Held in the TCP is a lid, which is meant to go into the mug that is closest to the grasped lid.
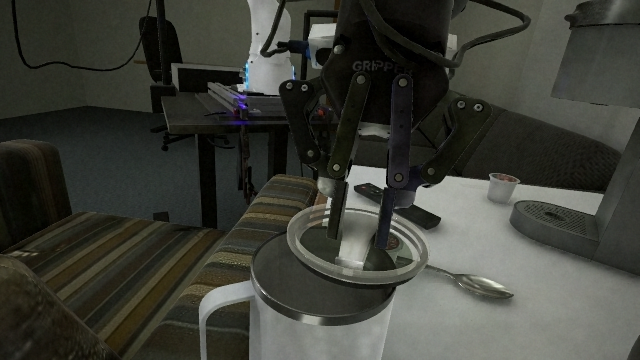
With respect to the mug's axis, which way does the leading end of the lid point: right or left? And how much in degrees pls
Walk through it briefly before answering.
Leading end at [355, 246]
10 mm back along its center line: [357, 233]
If it were straight, that would be at [357, 233]
The difference has a component of 0.1 px right
At about 1.57 px/mm, that's 0.1 / 1.57 = 0.1 mm
Its rear end leans asin(0.1 / 10) = 1° that way, so its leading end points left
Answer: Left, 1 deg
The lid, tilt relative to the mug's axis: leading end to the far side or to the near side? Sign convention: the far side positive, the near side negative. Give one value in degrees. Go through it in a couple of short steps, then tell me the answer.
If it were straight, the lid would be seen about 58° from end-on
It's seen about 59° from end-on
Its rear end leans 59 - 58 = 1° to the far side, so its leading end points to the near side
Answer: -1
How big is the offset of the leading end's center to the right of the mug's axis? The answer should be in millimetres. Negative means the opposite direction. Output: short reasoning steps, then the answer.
Leading end at [355, 246], mug at [324, 261]
Gap along the axis ≈ 2.6 mm
Pushed straight in, it lands at [354, 250]
Its miss has a component of 28.3 px right
Scale that way ≈ 1.59 px/mm
Offset = 28.3 / 1.59 = 17.8 mm
Answer: 17.8
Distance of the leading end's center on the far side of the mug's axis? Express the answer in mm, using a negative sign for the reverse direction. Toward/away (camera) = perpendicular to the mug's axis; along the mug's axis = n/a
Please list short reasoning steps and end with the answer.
Leading end at [355, 246], mug at [324, 261]
Gap along the axis ≈ 2.6 mm
Pushed straight in, it lands at [354, 250]
Its miss has a component of 15.8 px to the far side
Scale that way ≈ 0.9 px/mm
Offset = 15.8 / 0.9 = 17.6 mm
Answer: 17.6
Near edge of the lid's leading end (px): [353, 288]
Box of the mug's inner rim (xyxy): [253, 226, 395, 314]
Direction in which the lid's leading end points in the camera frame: [-0.09, 0.93, 0.34]
